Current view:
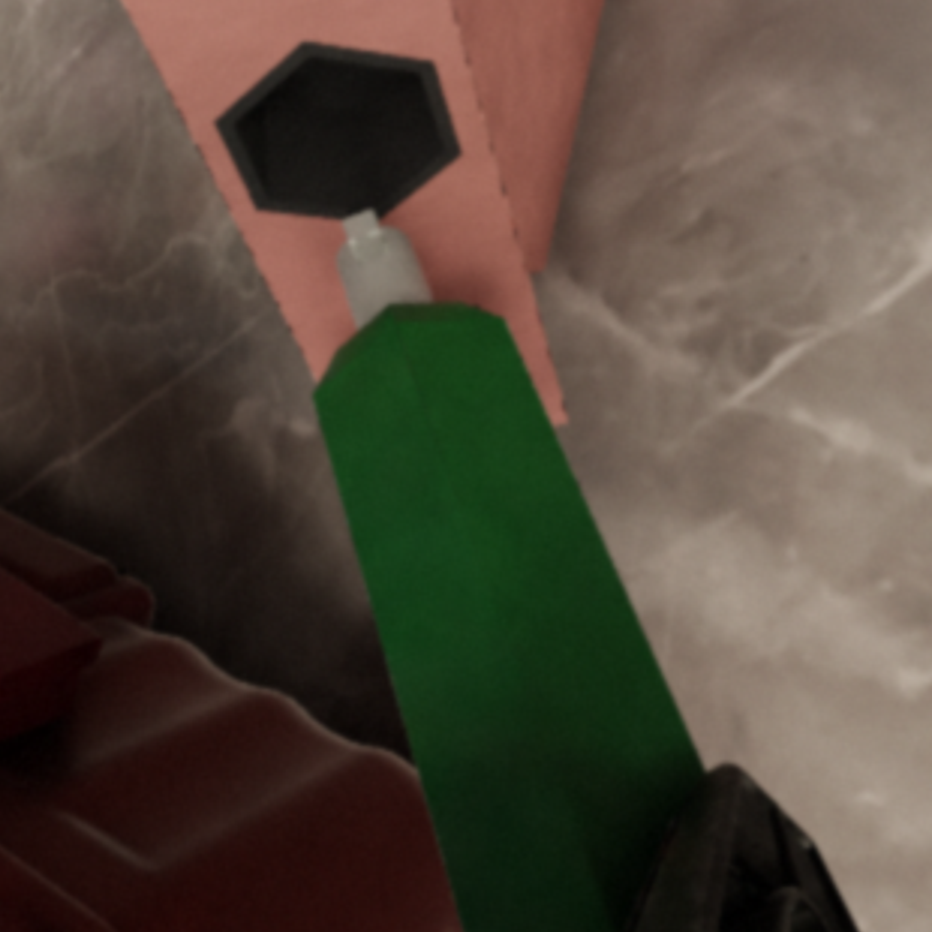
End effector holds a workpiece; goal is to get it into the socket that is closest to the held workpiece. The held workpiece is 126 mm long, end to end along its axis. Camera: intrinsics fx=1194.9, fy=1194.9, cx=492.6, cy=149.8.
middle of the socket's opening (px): [342, 138]
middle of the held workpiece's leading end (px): [373, 252]
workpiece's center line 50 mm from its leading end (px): [475, 535]
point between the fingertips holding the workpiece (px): [627, 910]
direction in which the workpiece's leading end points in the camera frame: [-0.33, -0.66, 0.68]
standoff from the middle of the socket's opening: 6.0 mm
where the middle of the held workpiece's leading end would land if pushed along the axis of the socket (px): [369, 225]
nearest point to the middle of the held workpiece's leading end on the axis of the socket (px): [345, 165]
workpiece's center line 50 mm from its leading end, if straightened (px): [413, 540]
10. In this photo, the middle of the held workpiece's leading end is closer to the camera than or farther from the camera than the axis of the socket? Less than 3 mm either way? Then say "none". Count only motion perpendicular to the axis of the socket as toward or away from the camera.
farther
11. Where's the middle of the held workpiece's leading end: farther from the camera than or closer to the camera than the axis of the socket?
farther
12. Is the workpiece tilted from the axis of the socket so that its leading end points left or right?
left
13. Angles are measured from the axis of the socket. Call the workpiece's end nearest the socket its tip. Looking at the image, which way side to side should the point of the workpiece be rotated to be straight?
Right
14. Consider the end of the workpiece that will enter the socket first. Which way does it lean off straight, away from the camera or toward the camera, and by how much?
Toward the camera, 3°
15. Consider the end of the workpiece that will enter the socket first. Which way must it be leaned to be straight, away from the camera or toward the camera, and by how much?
Away from the camera, 3°
